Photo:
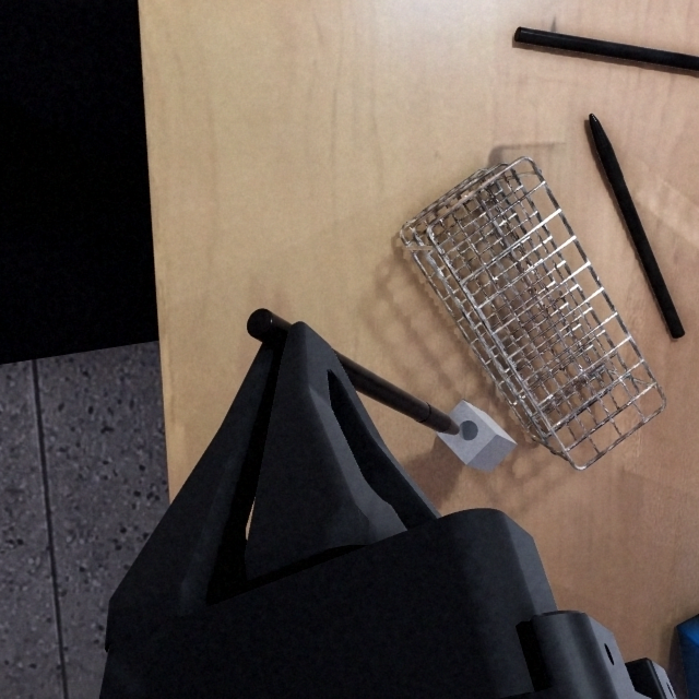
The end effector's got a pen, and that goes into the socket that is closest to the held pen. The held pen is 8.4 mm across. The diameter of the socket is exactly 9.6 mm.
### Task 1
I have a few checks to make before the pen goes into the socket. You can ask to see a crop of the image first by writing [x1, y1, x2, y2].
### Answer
[400, 370, 510, 480]
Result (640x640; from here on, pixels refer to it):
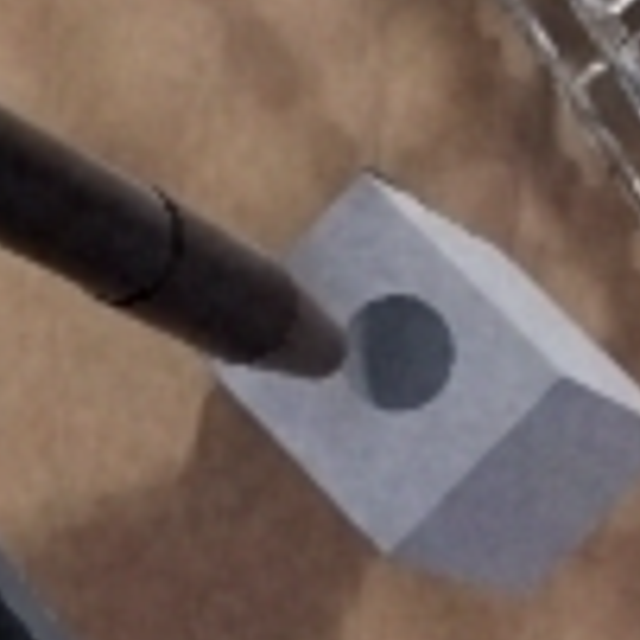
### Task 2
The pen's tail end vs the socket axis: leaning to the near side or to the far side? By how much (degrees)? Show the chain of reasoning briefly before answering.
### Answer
If it were straight, the pen would be seen about 19° from end-on
It's seen about 22° from end-on
Its tail end leans 22 - 19 = 3° to the far side, so its leading end points to the near side
So: Far side, 3 deg
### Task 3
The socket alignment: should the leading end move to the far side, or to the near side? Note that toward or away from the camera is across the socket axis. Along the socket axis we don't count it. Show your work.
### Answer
Leading end at (337, 358), socket at (396, 353)
Gap along the axis ≈ 27.5 mm
Pushed straight in, it lands at (440, 402)
Its miss has a component of 59.5 px to the near side
Scale that way ≈ 12.12 px/mm
Offset = 59.5 / 12.12 = 4.9 mm
So: Far side
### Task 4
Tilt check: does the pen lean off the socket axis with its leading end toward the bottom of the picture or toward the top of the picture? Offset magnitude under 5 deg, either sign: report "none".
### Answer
none
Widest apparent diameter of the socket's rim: 119 px
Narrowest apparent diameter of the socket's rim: 115 px
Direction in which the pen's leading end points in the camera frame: [0.48, 0.29, 0.83]
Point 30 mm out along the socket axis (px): (279, 300)
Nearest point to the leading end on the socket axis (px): (290, 305)
